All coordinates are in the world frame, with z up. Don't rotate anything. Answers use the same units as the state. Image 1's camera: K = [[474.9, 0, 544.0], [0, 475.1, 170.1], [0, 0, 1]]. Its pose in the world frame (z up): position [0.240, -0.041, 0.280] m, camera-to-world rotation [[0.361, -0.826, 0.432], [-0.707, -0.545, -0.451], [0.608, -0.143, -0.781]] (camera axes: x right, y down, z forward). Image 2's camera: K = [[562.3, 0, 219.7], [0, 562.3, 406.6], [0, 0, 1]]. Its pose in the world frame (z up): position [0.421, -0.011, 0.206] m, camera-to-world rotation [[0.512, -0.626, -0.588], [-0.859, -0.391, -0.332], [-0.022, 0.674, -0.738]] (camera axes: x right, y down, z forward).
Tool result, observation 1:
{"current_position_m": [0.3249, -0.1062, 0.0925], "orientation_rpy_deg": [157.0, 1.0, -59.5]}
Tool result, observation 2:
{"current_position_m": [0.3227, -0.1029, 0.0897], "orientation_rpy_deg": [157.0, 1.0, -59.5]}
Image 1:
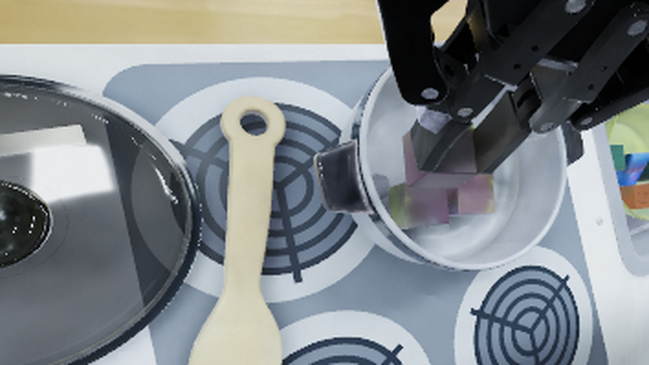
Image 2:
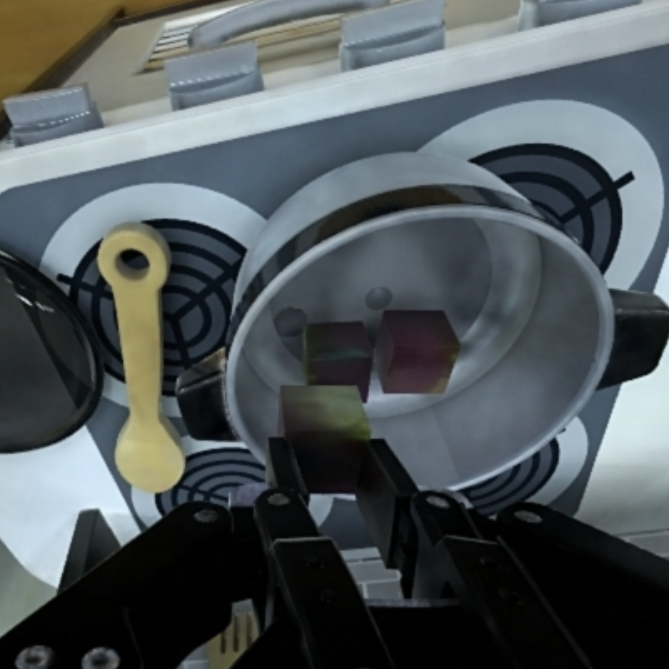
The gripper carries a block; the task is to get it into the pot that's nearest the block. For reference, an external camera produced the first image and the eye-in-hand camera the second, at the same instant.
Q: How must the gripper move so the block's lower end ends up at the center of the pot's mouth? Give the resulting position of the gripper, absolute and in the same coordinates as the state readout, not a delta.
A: [0.3459, -0.1256, 0.0840]

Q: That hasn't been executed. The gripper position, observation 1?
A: [0.3249, -0.1062, 0.0925]

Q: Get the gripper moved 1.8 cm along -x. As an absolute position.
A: [0.3047, -0.1029, 0.0897]
